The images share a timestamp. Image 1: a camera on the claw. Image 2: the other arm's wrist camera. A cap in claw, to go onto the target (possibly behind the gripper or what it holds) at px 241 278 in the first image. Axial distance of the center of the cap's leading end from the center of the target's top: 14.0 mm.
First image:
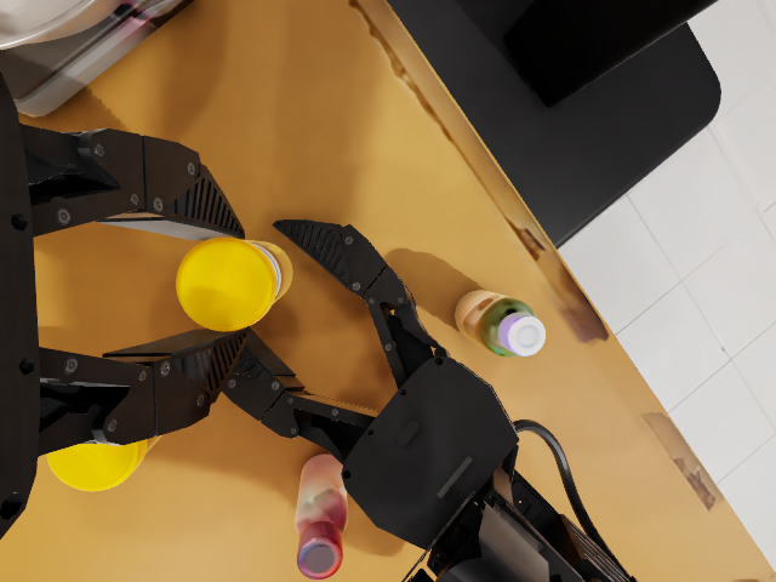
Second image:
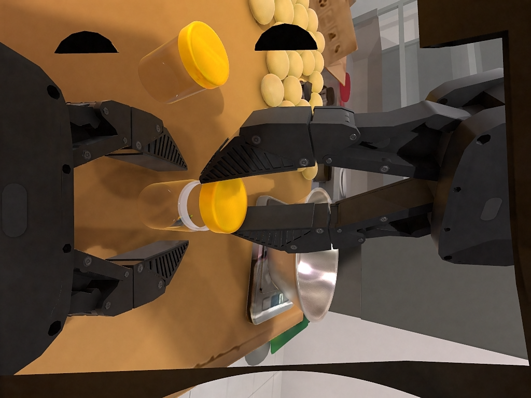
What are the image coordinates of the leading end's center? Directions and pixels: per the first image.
(232, 284)
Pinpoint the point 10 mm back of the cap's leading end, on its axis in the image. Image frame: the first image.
(225, 284)
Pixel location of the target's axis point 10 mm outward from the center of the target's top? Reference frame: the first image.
(237, 280)
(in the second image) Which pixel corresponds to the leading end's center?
(219, 202)
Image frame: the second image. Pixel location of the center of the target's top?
(205, 205)
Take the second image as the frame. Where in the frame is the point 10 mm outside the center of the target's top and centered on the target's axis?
(215, 205)
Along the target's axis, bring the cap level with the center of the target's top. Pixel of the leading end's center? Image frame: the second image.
(205, 202)
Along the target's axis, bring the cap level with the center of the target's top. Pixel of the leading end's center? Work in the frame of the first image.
(238, 281)
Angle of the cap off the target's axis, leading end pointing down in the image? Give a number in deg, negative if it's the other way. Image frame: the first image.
5
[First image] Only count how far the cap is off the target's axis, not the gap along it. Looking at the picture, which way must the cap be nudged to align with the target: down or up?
Up
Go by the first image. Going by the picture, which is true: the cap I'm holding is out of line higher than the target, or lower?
lower
